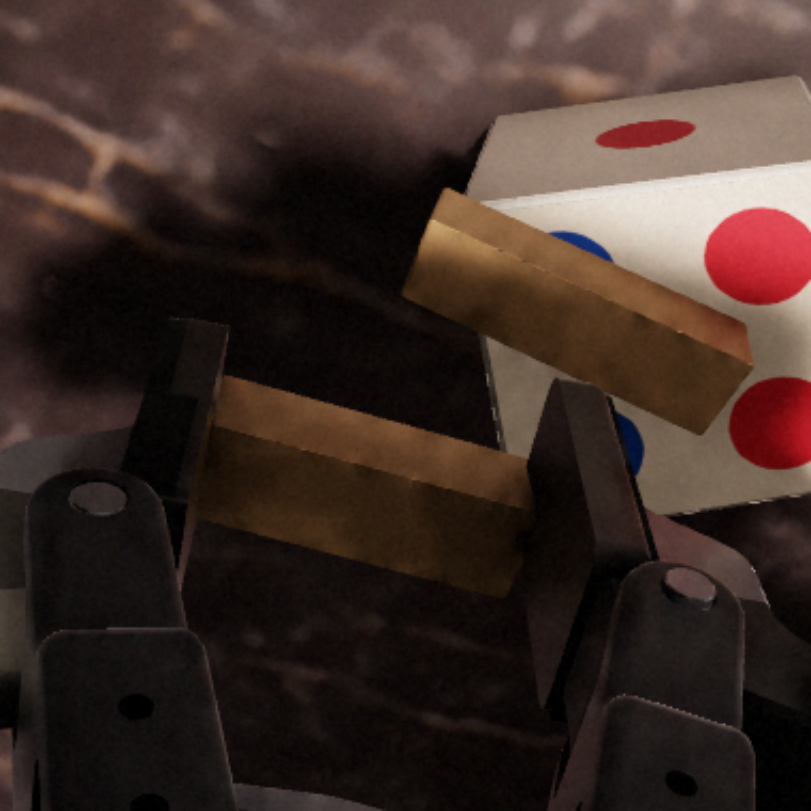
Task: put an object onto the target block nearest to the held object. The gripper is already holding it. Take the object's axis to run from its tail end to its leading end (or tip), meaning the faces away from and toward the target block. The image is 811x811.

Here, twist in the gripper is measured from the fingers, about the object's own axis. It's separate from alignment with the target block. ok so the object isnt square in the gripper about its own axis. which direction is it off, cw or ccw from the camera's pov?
cw

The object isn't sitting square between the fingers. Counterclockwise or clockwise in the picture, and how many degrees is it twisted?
Clockwise, 7°

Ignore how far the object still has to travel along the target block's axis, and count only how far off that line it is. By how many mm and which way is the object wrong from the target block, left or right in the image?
22.3 mm left

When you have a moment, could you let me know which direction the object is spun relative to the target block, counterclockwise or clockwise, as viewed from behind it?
Counterclockwise

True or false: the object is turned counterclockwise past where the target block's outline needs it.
True

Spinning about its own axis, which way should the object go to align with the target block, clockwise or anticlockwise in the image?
It should go clockwise.

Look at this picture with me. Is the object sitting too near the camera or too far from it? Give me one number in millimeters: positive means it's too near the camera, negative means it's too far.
-17.6 mm

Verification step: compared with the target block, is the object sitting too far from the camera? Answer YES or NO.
YES

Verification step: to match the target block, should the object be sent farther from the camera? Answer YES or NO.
NO

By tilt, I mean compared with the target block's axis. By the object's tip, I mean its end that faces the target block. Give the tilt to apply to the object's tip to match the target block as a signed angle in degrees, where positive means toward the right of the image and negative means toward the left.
+10°

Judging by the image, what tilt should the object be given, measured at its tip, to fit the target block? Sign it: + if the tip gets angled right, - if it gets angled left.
10°

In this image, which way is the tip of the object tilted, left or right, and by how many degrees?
Left, 10 degrees

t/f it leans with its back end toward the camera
true

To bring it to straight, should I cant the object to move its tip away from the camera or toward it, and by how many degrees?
Tip toward the camera, 4°
